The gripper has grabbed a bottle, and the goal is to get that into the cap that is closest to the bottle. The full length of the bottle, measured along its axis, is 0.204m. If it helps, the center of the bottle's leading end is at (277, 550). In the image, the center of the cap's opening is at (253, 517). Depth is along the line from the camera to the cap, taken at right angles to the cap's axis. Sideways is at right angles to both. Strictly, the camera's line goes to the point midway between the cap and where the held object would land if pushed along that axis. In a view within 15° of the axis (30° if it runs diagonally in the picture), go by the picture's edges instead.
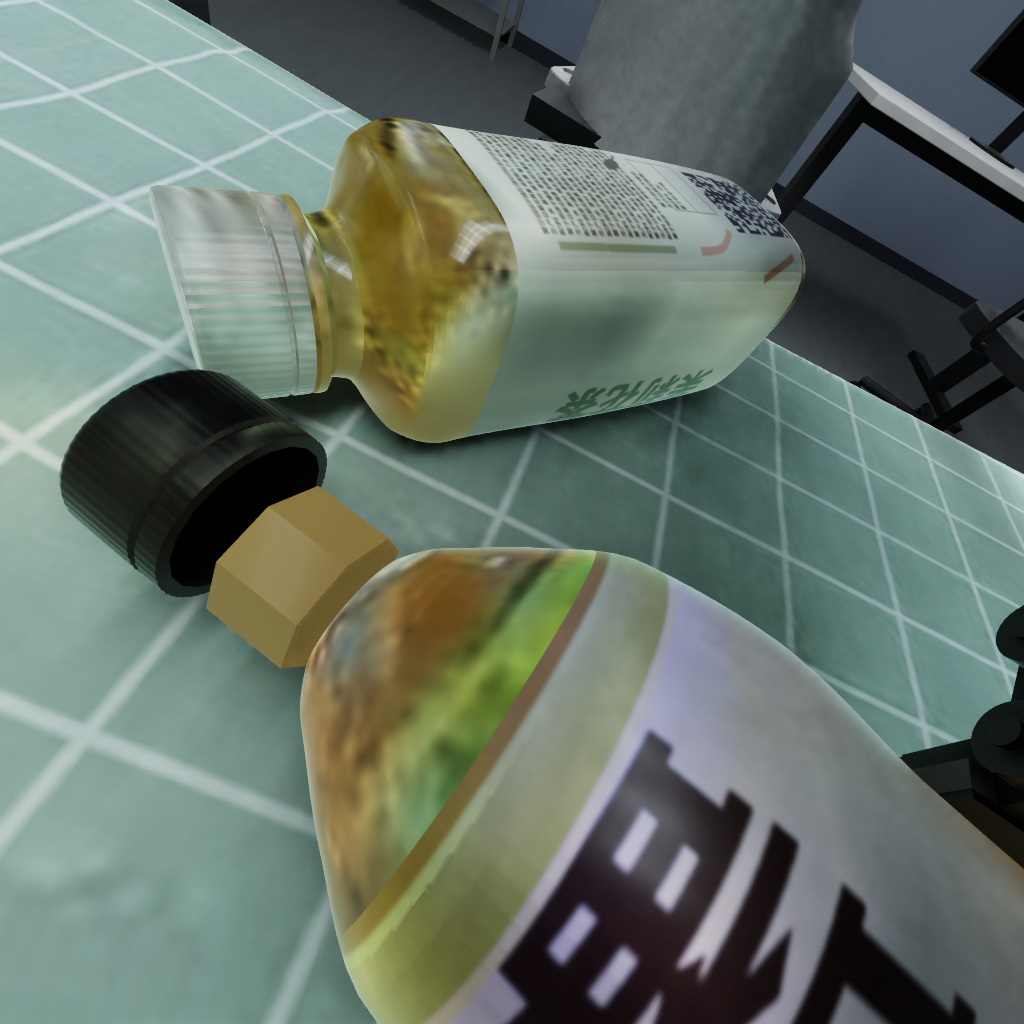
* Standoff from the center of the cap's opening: 4.8 mm
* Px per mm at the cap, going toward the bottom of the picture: 6.9

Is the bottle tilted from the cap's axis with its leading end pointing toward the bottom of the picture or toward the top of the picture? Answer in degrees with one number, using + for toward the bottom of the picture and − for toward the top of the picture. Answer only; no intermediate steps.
0.3

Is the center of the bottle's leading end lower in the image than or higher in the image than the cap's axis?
Lower

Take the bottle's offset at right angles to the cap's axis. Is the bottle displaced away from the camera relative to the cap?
Yes

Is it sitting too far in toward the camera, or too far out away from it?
Too far out away from it

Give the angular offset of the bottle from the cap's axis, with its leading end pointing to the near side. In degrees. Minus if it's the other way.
-3.5
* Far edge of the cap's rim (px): (279, 538)
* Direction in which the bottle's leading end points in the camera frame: [-0.81, -0.58, 0.11]
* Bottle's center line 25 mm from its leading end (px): (397, 644)
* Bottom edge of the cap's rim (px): (183, 585)
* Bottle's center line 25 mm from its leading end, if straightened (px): (398, 645)
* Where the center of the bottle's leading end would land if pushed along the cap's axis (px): (254, 532)
